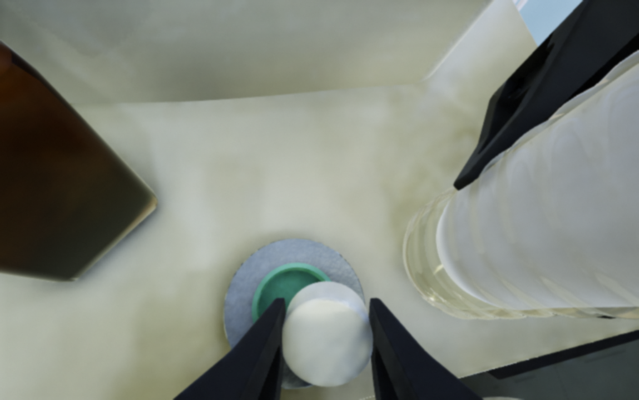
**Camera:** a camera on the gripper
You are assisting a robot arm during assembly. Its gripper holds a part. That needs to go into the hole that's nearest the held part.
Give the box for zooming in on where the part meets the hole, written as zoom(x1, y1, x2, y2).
zoom(230, 200, 430, 400)
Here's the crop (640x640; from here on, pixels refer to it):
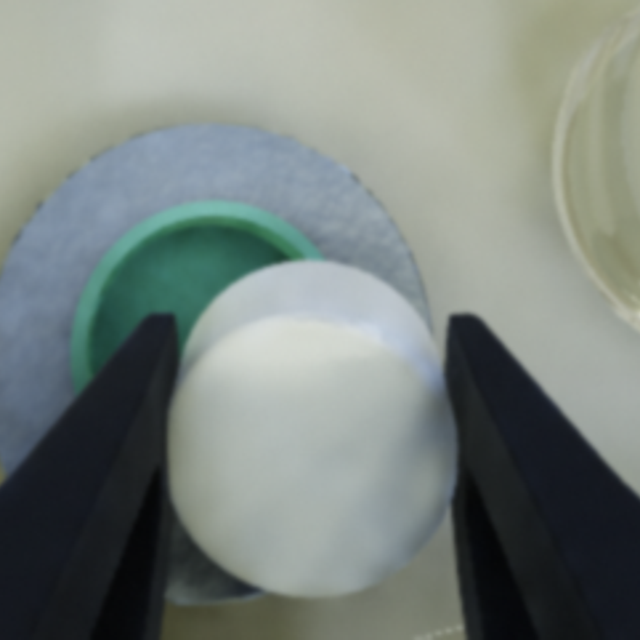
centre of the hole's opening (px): (214, 343)
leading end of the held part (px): (310, 390)
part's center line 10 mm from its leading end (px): (310, 434)
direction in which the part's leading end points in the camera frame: [0.03, -0.07, 1.00]
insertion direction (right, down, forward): [-0.14, 0.35, 0.93]

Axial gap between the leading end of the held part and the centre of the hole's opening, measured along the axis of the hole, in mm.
Can't tell exactly when looking along the axis: about 7 to 21 mm. A side view would settle it.
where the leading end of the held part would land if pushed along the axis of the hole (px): (290, 388)
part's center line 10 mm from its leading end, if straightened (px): (325, 391)

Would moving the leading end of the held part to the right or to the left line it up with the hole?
left

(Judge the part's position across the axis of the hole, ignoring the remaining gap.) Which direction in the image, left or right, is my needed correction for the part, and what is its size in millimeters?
Left, 10.1 mm

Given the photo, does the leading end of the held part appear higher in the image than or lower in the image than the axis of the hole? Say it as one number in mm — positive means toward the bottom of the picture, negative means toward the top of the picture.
5.5

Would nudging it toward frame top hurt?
No

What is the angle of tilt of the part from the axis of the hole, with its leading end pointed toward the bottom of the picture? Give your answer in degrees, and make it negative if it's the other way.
-25

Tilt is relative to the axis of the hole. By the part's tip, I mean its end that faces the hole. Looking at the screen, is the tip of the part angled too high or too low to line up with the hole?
Too high
